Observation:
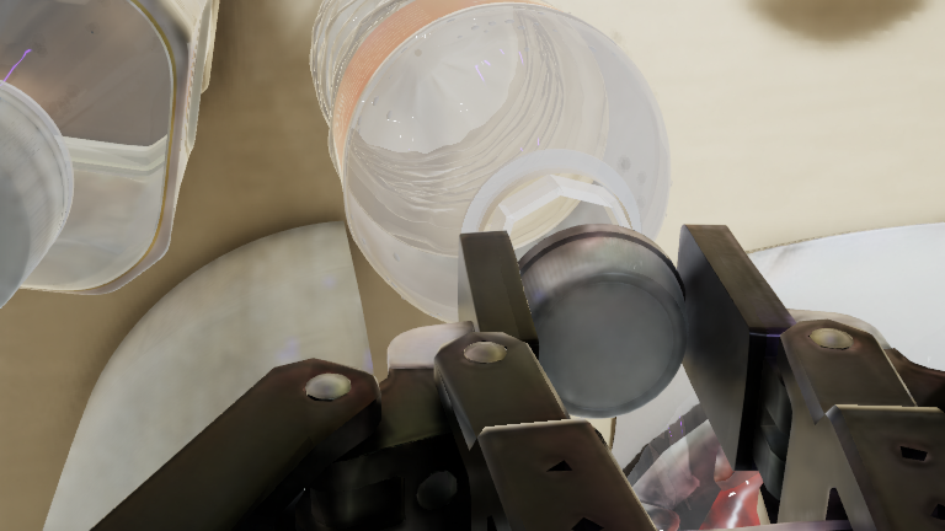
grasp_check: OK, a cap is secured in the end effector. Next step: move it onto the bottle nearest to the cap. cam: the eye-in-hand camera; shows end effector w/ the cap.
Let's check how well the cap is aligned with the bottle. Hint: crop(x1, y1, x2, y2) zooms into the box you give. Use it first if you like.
crop(350, 30, 770, 450)
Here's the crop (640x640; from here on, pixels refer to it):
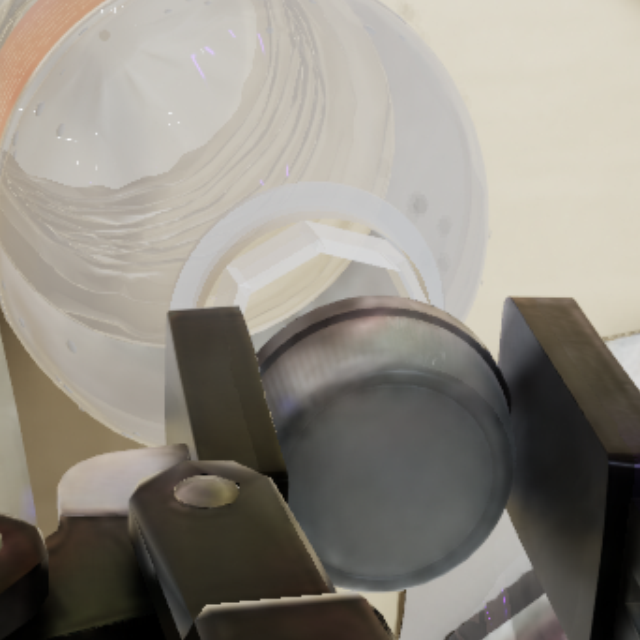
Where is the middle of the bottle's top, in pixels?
(329, 352)
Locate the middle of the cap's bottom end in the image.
(367, 429)
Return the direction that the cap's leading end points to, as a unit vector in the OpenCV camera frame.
[-0.08, -0.42, 0.91]
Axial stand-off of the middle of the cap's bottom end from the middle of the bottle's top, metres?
0.0043 m
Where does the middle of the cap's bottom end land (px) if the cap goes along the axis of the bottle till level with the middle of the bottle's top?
(356, 414)
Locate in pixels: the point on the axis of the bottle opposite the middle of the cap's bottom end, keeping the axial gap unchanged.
(339, 367)
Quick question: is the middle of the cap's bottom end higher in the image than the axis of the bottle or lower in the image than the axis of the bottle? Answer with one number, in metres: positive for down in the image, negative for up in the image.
0.0071
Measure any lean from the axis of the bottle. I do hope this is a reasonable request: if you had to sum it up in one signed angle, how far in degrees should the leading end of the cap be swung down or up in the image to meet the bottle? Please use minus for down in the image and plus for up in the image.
-4.2°
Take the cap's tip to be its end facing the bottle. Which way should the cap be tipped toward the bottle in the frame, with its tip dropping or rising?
dropping
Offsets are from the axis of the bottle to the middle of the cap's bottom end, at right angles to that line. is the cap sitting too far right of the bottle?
yes
